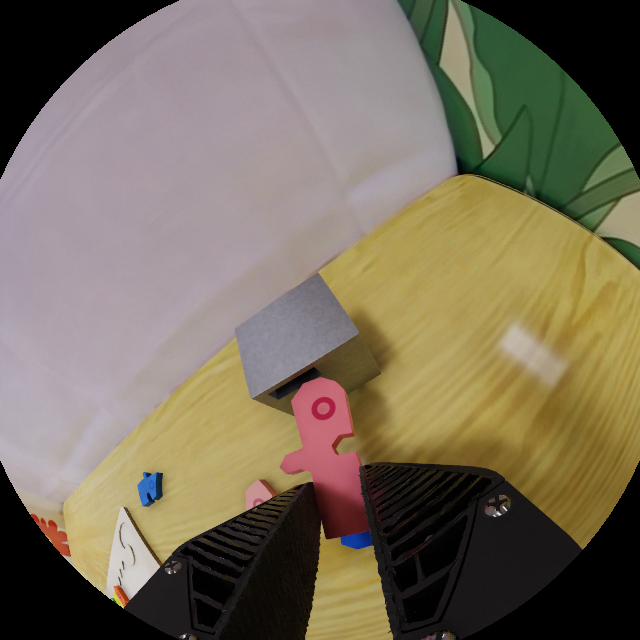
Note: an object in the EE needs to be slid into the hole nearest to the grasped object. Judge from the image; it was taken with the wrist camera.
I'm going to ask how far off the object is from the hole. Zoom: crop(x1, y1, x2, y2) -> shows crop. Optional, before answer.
crop(210, 280, 520, 590)
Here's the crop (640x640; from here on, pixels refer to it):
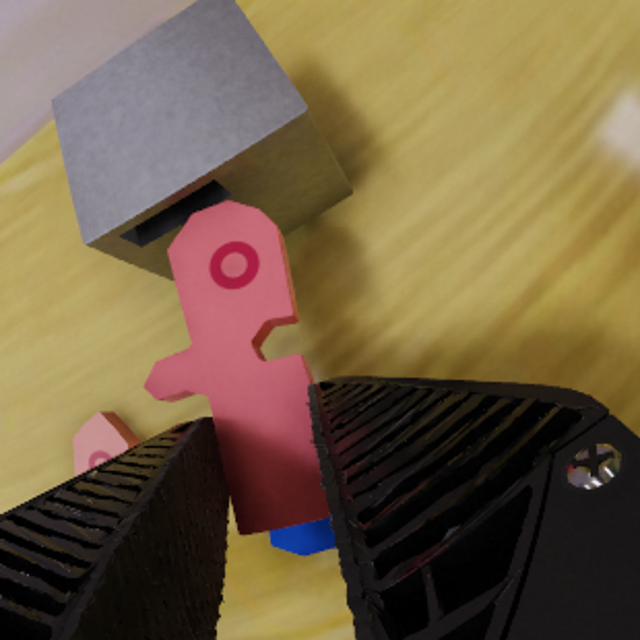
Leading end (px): (217, 212)
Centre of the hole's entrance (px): (175, 215)
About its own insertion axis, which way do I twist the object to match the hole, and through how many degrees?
Counterclockwise, through 8 degrees.
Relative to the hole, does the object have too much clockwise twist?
Yes.
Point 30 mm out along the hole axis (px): (226, 337)
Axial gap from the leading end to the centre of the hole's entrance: 4.4 mm
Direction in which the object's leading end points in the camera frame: [-0.22, -0.71, 0.67]
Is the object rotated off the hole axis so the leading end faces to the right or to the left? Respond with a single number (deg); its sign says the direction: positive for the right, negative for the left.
10
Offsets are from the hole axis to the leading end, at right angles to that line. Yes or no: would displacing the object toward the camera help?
No
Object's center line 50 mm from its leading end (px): (276, 444)
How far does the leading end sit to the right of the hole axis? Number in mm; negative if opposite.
8.6
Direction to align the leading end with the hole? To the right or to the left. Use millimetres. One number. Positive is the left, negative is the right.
8.6
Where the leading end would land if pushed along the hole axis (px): (209, 196)
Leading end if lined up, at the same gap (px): (182, 232)
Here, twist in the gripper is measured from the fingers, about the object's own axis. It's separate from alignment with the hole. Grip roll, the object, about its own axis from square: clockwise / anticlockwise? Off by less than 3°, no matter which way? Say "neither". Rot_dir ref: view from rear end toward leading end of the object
neither
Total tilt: 10°
